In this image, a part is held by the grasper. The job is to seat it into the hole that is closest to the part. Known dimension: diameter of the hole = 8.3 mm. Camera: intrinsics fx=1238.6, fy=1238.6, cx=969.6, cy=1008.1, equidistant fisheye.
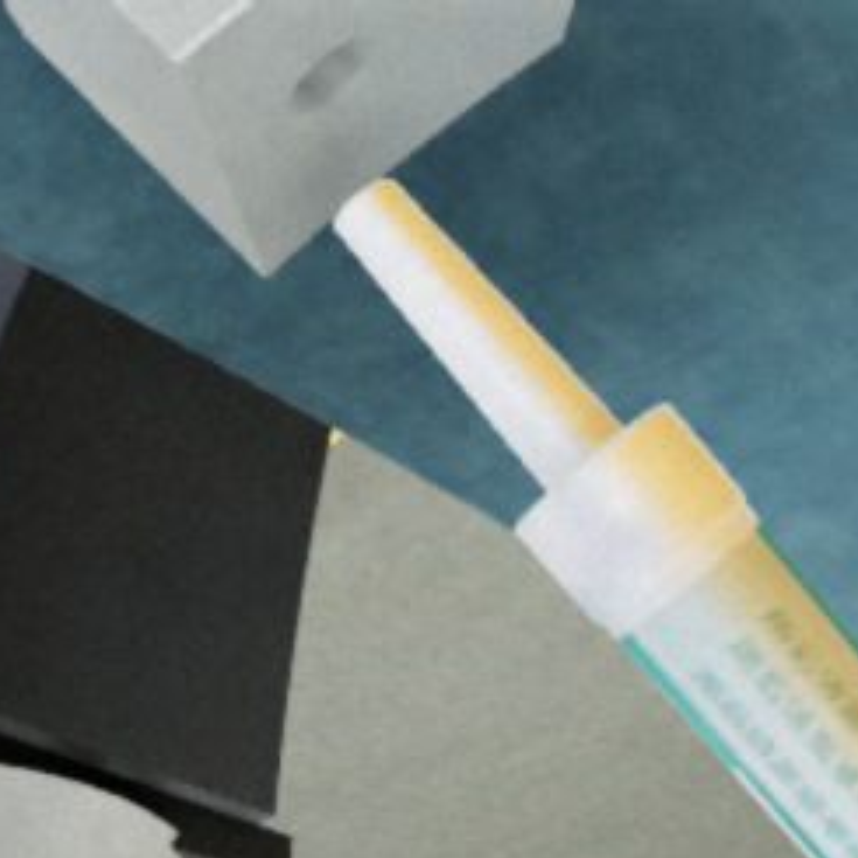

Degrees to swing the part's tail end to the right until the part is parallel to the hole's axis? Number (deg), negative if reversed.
3
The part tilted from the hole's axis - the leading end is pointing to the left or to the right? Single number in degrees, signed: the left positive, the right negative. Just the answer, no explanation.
-3
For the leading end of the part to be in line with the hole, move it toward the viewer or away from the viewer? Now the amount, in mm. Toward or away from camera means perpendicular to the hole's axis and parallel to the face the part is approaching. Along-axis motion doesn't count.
3.6 mm toward
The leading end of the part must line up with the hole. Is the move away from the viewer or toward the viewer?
toward
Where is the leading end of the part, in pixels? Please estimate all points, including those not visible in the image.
[363, 203]
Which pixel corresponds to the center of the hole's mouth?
[328, 76]
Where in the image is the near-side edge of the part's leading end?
[354, 195]
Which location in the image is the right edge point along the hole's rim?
[369, 40]
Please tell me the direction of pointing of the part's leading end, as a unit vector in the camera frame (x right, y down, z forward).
[-0.58, -0.67, -0.46]
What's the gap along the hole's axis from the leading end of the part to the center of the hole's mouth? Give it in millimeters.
9.6 mm
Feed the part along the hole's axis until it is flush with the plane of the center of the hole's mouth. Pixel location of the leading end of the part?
[291, 131]
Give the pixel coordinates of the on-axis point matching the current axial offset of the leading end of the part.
[402, 150]
